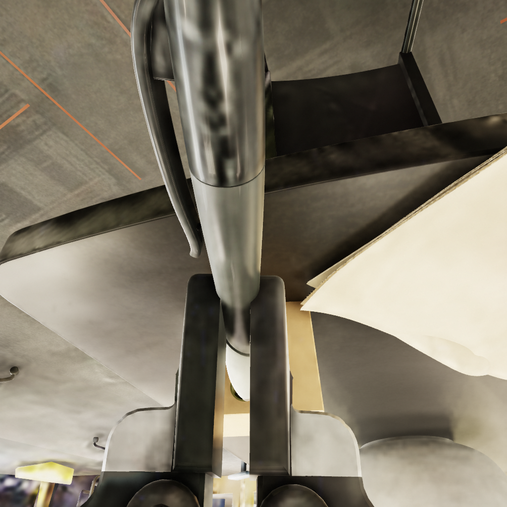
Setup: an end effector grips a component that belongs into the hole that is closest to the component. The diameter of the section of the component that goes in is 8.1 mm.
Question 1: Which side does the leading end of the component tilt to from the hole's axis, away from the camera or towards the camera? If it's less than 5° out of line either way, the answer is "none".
none

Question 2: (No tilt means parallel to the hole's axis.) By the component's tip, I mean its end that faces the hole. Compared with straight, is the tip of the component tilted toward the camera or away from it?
The tip is tilted 3° away from the camera.
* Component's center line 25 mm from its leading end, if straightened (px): (244, 369)
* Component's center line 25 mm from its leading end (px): (245, 373)
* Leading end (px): (247, 395)
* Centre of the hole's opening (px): (244, 386)
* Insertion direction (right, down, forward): [0.02, 0.62, 0.78]

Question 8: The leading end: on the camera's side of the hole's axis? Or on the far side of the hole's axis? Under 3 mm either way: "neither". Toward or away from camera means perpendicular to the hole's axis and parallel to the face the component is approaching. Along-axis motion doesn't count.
Camera's side
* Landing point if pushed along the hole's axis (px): (247, 401)
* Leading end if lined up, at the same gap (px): (244, 380)
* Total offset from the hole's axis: 5.7 mm
